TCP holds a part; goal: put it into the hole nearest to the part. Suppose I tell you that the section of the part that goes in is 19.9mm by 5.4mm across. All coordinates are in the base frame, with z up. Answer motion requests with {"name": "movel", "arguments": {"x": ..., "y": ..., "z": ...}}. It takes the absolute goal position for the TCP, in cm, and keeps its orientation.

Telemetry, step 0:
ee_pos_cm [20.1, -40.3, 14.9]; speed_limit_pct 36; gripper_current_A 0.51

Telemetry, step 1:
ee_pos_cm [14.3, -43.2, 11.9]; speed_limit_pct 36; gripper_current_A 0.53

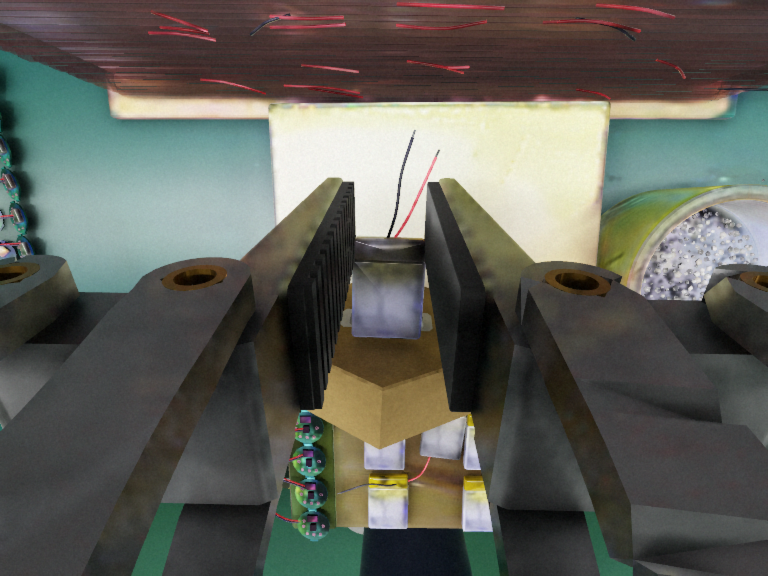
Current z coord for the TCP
11.9 cm
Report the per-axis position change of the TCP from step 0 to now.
[-5.8, -2.9, -3.0]
